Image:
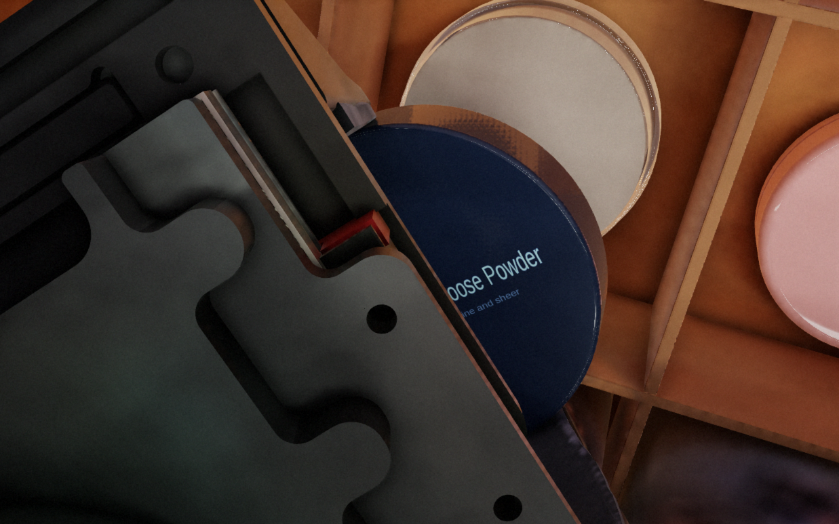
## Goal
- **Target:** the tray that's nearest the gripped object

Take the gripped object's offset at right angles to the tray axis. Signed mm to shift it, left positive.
-8.0 mm
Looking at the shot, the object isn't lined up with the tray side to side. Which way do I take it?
Right
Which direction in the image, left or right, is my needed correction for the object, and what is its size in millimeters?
Right, 8.0 mm
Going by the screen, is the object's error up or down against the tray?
The error is down on the screen.
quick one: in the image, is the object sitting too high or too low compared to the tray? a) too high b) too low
b
